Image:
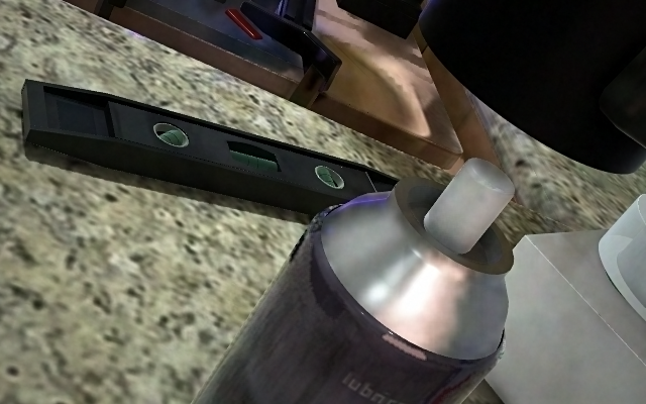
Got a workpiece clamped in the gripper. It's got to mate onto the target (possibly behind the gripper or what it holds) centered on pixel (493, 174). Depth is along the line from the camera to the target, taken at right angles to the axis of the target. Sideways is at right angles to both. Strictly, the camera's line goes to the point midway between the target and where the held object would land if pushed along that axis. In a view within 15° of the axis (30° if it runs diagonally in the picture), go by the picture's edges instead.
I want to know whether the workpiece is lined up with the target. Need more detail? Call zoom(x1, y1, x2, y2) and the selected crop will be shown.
zoom(346, 0, 646, 300)
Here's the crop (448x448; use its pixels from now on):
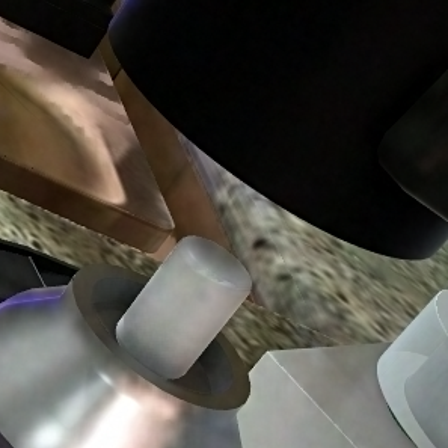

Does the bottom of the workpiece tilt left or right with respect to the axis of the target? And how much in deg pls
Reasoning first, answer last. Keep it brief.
Bottom at (273, 131)
10 mm back along its center line: (320, 68)
If it were straight, that would be at (321, 68)
The difference has a component of 0.4 px left
At about 7.93 px/mm, that's 0.4 / 7.93 = 0.1 mm
Its top leans asin(0.1 / 10) = 1° that way, so its bottom points right
Answer: Right, 1 degree

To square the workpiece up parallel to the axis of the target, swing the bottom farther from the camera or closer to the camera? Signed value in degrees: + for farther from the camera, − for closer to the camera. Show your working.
If it were straight, the workpiece would be seen about 75° from end-on
It's seen about 75° from end-on
Its top leans 75 - 75 = 0°
Answer: 0

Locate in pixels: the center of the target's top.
(219, 259)

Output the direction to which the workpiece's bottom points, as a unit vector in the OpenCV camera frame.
[-0.48, 0.73, 0.48]

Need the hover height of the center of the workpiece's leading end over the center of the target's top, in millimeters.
18.6 mm

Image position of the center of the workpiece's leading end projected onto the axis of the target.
(302, 152)

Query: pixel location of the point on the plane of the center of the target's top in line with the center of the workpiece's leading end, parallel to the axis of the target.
(192, 238)

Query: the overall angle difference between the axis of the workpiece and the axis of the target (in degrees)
1 degree
